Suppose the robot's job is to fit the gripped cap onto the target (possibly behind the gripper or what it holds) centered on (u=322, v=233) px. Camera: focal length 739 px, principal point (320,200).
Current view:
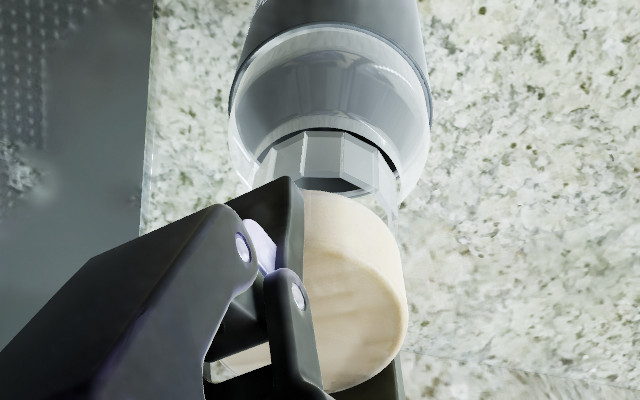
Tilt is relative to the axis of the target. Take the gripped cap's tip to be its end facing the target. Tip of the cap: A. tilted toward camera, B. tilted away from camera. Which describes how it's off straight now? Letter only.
B

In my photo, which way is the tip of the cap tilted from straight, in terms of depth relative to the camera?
Away from the camera

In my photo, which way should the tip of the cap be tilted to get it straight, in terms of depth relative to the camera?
Toward the camera

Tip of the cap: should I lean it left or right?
Right.

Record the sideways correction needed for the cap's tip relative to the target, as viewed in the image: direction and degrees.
Right, 2.8°

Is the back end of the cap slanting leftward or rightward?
It slants rightward.

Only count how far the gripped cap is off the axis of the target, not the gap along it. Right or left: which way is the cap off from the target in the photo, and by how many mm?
Left, 3.7 mm

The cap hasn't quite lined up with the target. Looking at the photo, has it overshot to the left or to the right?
It has overshot to the left.

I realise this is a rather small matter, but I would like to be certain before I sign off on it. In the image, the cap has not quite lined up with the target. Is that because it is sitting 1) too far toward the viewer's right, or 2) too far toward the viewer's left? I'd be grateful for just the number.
2
